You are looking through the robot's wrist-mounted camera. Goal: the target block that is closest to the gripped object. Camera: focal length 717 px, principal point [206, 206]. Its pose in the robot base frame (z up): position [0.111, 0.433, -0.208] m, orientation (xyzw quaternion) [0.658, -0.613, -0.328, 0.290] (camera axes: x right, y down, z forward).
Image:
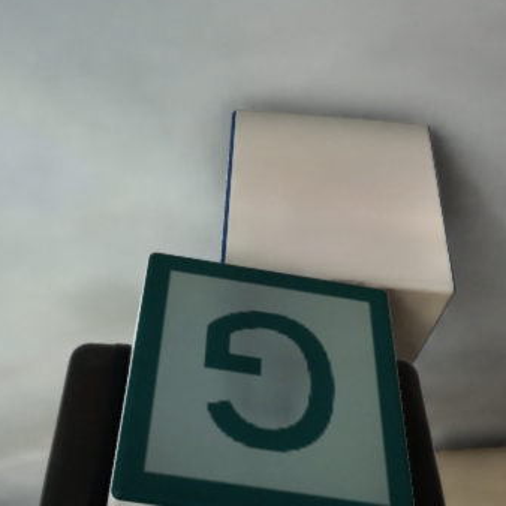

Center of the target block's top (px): [320, 338]
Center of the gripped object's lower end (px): [245, 333]
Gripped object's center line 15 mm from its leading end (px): [241, 437]
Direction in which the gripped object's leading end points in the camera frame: [0.07, -0.73, 0.68]
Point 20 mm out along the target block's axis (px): [323, 483]
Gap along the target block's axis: 2 mm
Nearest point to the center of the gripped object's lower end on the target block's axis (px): [320, 350]
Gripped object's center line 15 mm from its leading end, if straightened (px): [240, 441]
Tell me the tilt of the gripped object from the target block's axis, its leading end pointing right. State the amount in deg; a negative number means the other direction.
-1
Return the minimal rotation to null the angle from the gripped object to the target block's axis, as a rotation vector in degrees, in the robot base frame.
[0, -5, 0]
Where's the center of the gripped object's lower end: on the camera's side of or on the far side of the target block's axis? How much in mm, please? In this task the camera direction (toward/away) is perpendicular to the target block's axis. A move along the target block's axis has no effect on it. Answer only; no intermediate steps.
4 mm to the camera's side
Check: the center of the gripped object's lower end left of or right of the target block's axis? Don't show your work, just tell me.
Left
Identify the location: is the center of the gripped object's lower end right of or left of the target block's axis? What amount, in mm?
10 mm left
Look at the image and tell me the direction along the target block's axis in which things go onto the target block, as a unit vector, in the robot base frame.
[0.00, 0.00, -1.00]
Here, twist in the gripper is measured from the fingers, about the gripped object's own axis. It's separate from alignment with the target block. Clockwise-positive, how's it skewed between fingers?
+8°
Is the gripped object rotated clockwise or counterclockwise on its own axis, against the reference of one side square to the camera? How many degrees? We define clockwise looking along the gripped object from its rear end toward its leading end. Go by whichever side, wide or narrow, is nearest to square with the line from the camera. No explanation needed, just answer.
11° clockwise
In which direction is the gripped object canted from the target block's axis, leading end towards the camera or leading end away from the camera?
Away
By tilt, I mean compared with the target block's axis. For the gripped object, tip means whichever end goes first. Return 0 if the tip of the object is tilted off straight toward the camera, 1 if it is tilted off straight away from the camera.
1
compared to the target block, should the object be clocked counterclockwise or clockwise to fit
counterclockwise
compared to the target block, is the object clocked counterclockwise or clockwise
clockwise
